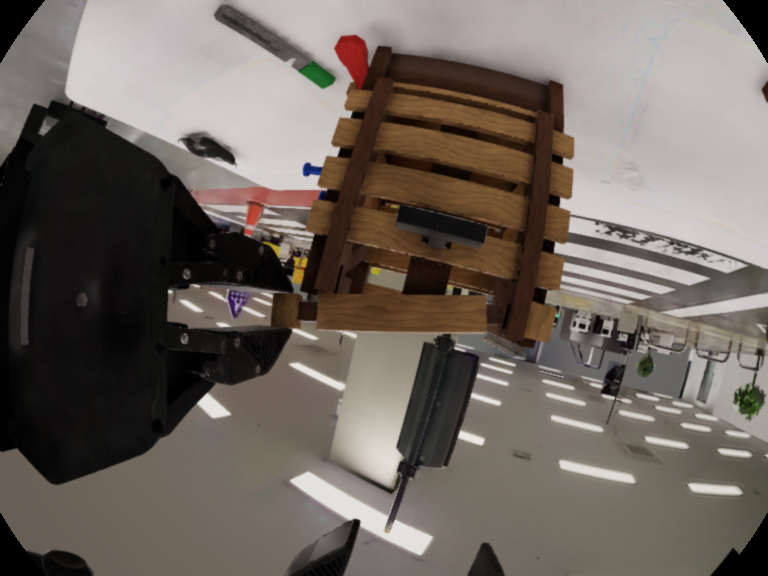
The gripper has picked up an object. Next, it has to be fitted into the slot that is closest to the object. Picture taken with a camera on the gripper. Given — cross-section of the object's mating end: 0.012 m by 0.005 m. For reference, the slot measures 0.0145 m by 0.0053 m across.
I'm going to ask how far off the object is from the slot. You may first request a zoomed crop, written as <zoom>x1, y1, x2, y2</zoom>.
<zoom>420, 260, 520, 360</zoom>
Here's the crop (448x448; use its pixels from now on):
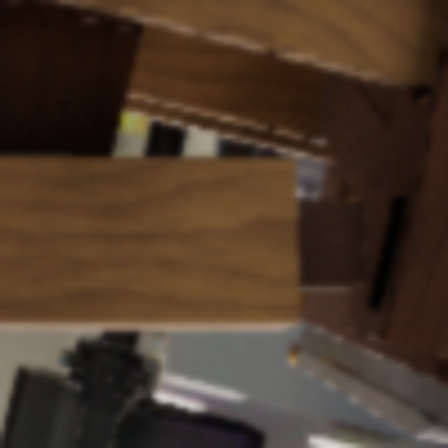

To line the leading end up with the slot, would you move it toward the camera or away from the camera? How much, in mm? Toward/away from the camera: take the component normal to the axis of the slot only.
Hard to tell from this view: somewhere between 8.0 mm toward and 2.0 mm away. A closer look or another angle would help.

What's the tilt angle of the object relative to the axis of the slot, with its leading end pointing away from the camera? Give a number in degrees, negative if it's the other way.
1

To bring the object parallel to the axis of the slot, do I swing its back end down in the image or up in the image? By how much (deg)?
up, 13 degrees
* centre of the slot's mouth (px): (387, 252)
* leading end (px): (364, 244)
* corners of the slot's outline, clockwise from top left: (393, 200), (405, 200), (380, 307), (369, 303)
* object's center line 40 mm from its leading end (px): (71, 244)
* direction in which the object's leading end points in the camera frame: [0.99, 0.01, -0.11]
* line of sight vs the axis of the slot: 74 degrees
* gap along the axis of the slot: 3.6 mm
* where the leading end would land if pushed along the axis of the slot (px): (388, 250)
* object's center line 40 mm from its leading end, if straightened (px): (79, 174)
